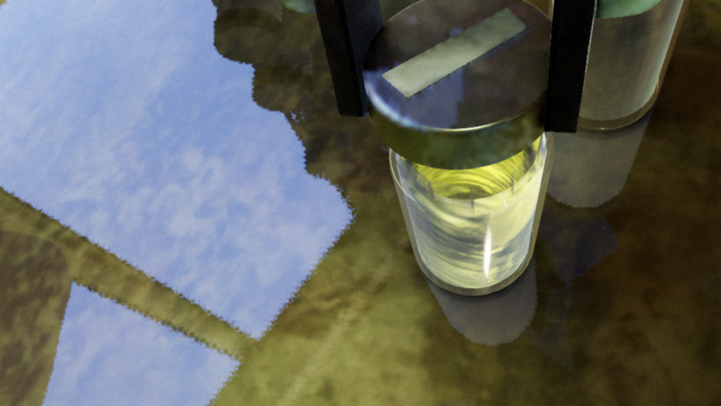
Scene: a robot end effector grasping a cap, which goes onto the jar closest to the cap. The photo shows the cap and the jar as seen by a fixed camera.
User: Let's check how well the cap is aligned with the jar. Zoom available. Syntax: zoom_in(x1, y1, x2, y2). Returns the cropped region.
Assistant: zoom_in(280, 0, 570, 290)
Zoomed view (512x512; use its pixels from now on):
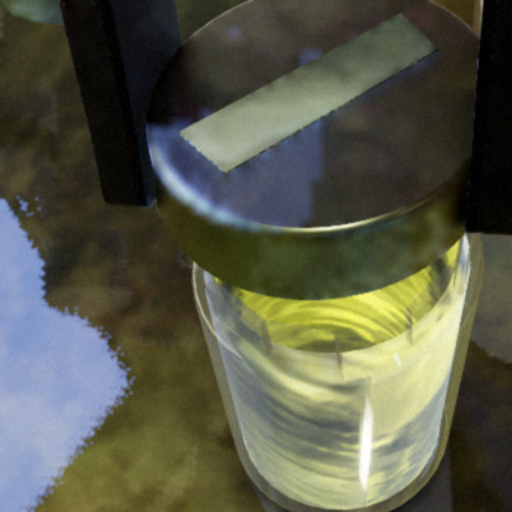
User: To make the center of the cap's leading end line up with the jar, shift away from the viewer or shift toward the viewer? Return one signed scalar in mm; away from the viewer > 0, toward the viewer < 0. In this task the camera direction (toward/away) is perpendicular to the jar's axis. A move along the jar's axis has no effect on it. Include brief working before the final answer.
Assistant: Bottom at (318, 165), jar at (328, 210)
Gap along the axis ≈ 2.7 mm
Pushed straight on, it lands at (320, 177)
Its miss has a component of 34.2 px away from the viewer
Scale that way ≈ 6.0 px/mm
Offset = 34.2 / 6.0 = 5.7 mm
Answer: -5.7
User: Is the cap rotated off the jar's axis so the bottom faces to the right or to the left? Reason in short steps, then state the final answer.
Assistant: Bottom at (318, 165)
10 mm back along its center line: (314, 113)
If it were straight, that would be at (312, 120)
The difference has a component of 2.6 px to the right
At about 7.86 px/mm, that's 2.6 / 7.86 = 0.3 mm
Its top leans asin(0.3 / 10) = 2° that way, so its bottom points to the left
Answer: left
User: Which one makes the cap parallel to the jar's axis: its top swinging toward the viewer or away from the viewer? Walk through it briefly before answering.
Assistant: If it were straight, the cap would be seen about 36° from end-on
It's seen about 42° from end-on
Its top leans 42 - 36 = 6° away from the viewer, so its bottom points toward the viewer
Answer: toward
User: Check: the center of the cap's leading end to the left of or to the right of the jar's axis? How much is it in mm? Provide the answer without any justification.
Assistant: 0.5 mm left
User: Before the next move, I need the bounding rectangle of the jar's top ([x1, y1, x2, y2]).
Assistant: [187, 97, 476, 338]
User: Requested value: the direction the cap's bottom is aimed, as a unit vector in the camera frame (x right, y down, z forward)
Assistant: [0.20, 0.53, 0.83]
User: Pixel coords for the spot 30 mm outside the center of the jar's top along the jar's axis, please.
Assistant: (309, 63)
